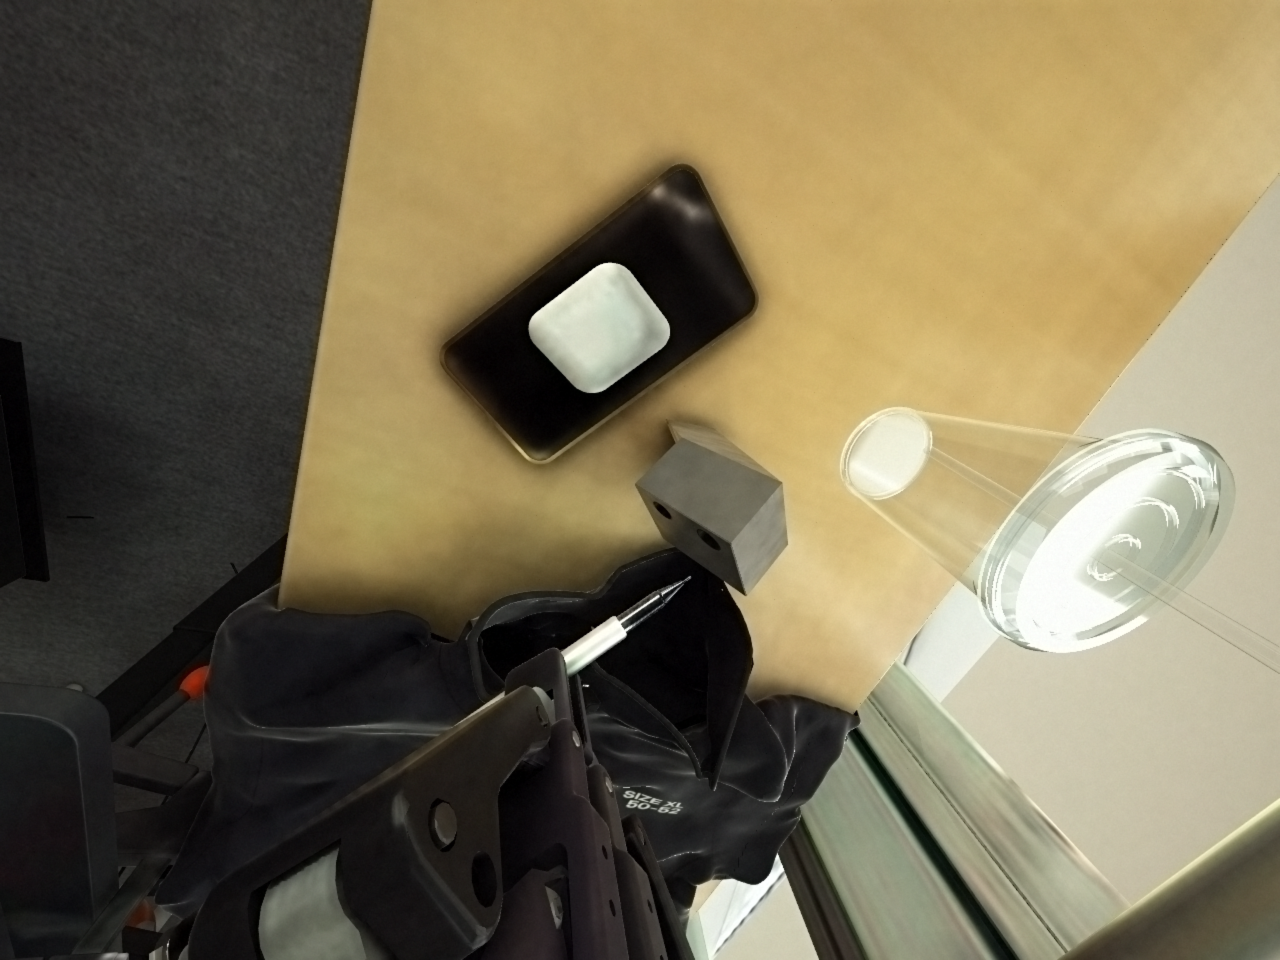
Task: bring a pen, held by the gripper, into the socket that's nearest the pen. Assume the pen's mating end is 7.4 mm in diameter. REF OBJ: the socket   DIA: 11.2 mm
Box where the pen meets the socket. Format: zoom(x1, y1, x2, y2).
zoom(640, 530, 780, 670)
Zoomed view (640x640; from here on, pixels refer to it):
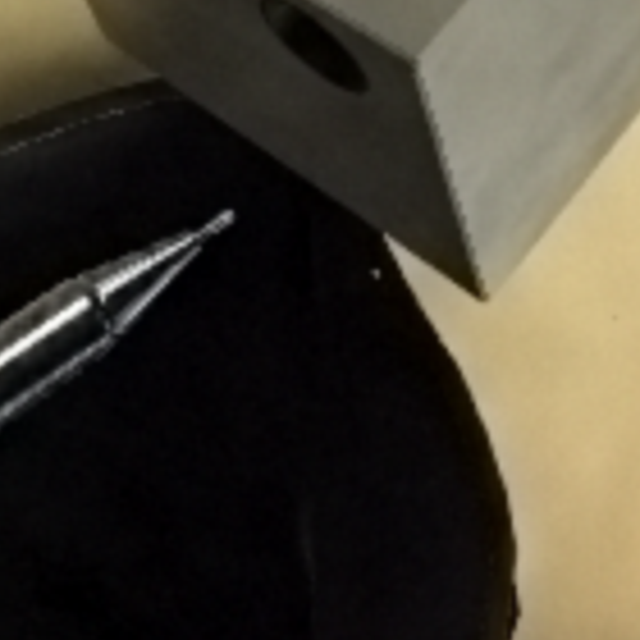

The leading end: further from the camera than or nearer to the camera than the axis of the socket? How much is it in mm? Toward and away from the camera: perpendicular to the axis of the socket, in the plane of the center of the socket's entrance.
further, 5.6 mm

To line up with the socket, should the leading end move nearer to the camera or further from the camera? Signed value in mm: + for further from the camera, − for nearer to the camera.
-5.6

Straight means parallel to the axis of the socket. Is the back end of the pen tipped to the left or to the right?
left
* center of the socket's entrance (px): (312, 44)
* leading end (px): (231, 214)
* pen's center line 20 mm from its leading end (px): (50, 341)
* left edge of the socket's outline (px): (265, 3)
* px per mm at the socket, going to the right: 11.2
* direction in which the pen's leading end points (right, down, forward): [0.83, -0.51, 0.23]
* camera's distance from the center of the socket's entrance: 17.0 cm
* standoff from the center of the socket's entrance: 15.6 mm
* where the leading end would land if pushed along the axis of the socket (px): (338, 90)
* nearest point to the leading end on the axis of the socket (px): (202, 171)
